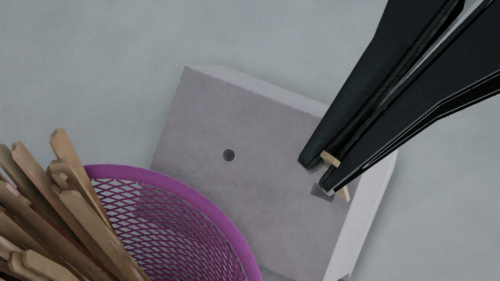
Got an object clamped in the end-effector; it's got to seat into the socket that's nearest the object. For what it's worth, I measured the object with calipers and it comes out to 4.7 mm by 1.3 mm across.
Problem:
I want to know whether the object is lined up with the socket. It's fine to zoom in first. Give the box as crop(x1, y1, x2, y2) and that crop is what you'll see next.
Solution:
crop(280, 140, 410, 270)
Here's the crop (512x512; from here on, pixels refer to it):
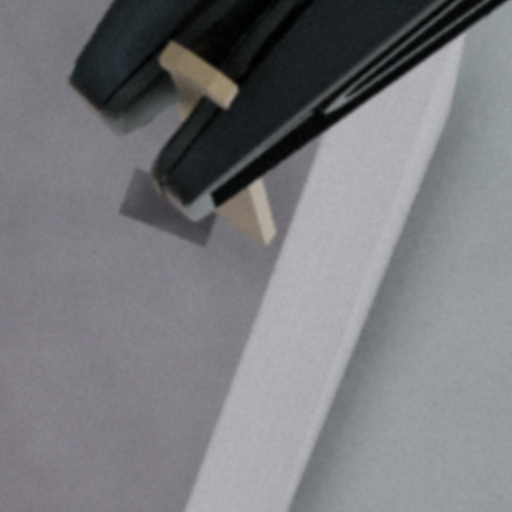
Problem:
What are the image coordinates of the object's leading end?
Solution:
(245, 223)
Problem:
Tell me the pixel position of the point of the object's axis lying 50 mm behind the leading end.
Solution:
(226, 161)
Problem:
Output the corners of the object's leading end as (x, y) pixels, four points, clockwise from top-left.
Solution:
(224, 198), (276, 234), (266, 248), (214, 213)
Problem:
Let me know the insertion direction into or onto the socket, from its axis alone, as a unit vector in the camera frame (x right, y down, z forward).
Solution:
[0.24, -0.04, 0.97]
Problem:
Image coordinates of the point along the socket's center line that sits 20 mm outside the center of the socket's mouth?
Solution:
(114, 226)
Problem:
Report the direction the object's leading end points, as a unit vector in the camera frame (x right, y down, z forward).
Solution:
[0.08, 0.12, 0.99]
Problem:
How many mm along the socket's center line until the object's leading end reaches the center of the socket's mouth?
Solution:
Can't tell exactly when looking along the axis: probably 0 to 36 mm. A side view would settle it.
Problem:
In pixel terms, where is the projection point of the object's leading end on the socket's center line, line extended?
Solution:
(155, 212)
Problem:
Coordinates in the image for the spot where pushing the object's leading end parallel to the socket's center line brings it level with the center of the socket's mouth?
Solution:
(260, 218)
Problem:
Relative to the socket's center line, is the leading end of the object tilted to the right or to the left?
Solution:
left
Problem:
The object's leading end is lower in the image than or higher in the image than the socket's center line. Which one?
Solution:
lower
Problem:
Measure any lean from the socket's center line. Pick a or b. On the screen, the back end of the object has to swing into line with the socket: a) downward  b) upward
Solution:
a
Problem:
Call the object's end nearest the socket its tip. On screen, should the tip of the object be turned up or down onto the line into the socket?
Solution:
up
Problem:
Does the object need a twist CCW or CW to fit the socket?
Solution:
It needs a 13° twist CCW.
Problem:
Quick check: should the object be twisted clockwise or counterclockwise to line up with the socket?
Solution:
counterclockwise
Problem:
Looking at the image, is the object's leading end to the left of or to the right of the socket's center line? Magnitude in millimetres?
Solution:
right, 6.9 mm
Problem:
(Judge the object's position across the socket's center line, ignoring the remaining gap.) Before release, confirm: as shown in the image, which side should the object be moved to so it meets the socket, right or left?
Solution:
Left
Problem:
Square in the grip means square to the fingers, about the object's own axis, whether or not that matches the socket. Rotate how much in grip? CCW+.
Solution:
-9°
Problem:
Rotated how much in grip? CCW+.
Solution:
+9°
